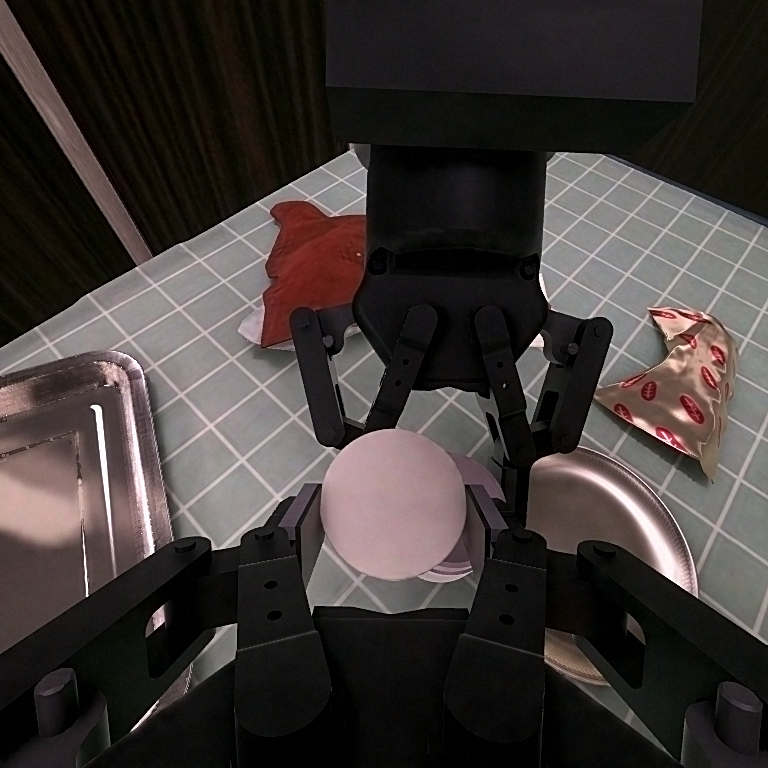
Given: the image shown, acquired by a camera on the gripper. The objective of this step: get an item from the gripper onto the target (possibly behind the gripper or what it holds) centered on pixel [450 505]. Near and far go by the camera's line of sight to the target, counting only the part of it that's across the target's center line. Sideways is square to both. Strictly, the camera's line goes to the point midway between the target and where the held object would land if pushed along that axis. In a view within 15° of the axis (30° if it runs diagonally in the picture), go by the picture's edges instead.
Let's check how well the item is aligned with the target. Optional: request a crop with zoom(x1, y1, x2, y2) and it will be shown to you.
zoom(210, 280, 640, 710)
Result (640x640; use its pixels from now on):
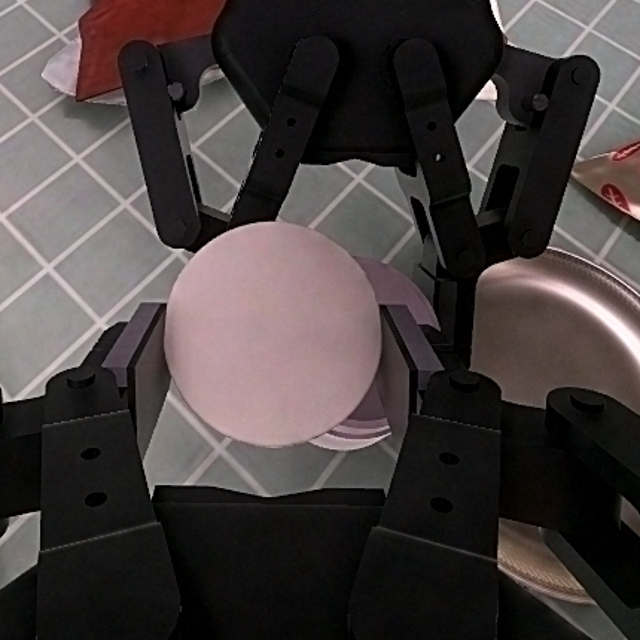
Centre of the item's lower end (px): (272, 333)
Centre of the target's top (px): (357, 335)
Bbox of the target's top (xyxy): [272, 255, 442, 428]
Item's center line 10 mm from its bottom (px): (272, 325)
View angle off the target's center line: 18 degrees
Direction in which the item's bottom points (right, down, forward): [0.03, 0.45, 0.89]
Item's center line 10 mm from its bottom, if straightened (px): (275, 322)
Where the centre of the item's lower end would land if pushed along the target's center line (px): (271, 337)

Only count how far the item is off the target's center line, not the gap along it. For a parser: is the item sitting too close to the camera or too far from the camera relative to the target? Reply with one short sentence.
It is too close to the camera.

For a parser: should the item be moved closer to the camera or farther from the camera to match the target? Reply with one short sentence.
It should be moved farther from the camera.

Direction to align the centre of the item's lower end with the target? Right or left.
Right

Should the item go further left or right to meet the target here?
right

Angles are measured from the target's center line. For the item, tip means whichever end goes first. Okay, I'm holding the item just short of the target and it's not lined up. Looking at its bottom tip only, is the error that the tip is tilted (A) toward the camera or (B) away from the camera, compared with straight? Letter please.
B
